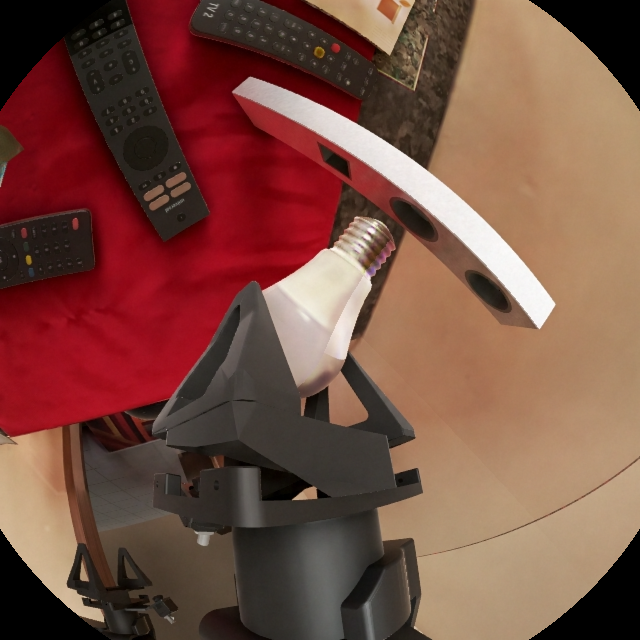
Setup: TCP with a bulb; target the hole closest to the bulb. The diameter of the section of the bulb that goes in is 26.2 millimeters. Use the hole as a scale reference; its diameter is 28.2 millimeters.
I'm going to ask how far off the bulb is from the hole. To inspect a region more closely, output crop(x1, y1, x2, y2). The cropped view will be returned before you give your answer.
crop(250, 120, 490, 360)
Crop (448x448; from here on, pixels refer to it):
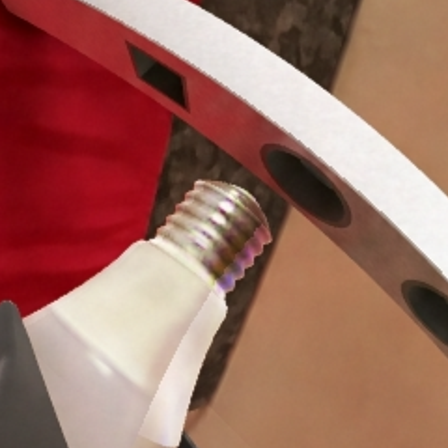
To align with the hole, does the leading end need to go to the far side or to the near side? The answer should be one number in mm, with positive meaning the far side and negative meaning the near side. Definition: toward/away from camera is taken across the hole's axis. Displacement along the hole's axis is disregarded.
+1.8
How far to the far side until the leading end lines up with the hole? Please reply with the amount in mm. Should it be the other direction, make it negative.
+1.8
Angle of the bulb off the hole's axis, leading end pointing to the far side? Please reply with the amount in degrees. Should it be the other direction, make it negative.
+0.2
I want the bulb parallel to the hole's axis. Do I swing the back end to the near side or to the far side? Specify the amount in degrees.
far side, 0.2°
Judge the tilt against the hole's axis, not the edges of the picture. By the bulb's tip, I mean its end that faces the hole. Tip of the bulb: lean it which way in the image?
Right
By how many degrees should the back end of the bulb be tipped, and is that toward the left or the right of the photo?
3.9°, toward the left.
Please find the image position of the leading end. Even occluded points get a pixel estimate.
[245, 196]
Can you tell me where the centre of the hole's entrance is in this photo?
[305, 186]
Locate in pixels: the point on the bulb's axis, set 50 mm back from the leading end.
[134, 337]
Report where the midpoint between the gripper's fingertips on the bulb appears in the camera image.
[76, 366]
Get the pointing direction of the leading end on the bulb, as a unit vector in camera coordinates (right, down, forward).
[0.61, -0.78, -0.14]
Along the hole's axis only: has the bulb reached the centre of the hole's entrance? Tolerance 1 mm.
no
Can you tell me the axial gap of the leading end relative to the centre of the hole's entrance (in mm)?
14.9 mm
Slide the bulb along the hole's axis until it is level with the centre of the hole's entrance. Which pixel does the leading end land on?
[278, 159]
